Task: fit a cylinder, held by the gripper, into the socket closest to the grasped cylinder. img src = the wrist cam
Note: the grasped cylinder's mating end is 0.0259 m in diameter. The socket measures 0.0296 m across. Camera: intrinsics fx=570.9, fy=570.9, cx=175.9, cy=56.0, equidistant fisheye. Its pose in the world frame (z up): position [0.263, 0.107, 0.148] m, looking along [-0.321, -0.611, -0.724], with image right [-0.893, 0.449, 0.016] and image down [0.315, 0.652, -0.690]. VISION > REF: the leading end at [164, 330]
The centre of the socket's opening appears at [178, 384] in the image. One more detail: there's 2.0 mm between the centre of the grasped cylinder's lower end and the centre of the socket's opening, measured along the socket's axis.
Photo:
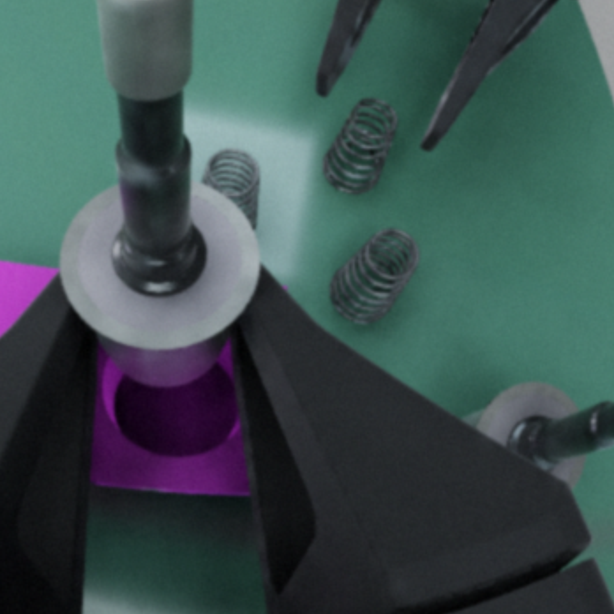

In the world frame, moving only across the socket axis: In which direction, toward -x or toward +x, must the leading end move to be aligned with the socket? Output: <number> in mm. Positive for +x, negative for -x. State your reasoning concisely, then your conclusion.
Move to the right ≈ 2.8 mm, along [-0.89, 0.45, 0.00]
Move toward the bottom of the picture ≈ 11.0 mm, along [0.45, 0.89, 0.00]
x: 2.8 × -0.89 + 11.0 × 0.45 = 2.5 mm
Final answer: 2.5
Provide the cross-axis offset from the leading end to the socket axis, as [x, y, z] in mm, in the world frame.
[2.4, 11.1, 0.0]
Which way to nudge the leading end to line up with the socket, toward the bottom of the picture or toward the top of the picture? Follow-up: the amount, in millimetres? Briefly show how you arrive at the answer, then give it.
Leading end at [164, 330], socket at [178, 384]
Gap along the axis ≈ 2.0 mm
Pushed straight in, it lands at [164, 333]
Its miss has a component of 51.4 px toward the top of the picture
Scale that way ≈ 4.69 px/mm
Offset = 51.4 / 4.69 = 11.0 mm
Final answer: Down, 11.0 mm
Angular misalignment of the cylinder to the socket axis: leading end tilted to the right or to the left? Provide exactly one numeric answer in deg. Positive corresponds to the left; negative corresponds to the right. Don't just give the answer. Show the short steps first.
Leading end at [164, 330]
50 mm back along its center line: [155, 191]
If it were straight, that would be at [163, 218]
The difference has a component of 8.6 px to the left
At about 7.98 px/mm, that's 8.6 / 7.98 = 1.1 mm
Its top leans asin(1.1 / 50) = 1° that way, so its leading end points to the right
Final answer: -1
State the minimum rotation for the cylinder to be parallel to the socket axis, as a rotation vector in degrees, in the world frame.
[-5, 1, 0]
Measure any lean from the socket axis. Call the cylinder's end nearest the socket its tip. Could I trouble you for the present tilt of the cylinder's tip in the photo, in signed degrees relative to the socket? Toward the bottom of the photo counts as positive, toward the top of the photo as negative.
+5°
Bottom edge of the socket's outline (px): [178, 456]
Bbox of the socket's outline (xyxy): [102, 315, 254, 456]
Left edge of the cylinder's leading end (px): [103, 329]
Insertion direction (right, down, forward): [-0.02, 0.69, 0.72]
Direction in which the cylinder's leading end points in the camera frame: [0.01, 0.75, 0.67]
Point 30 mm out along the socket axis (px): [182, 348]
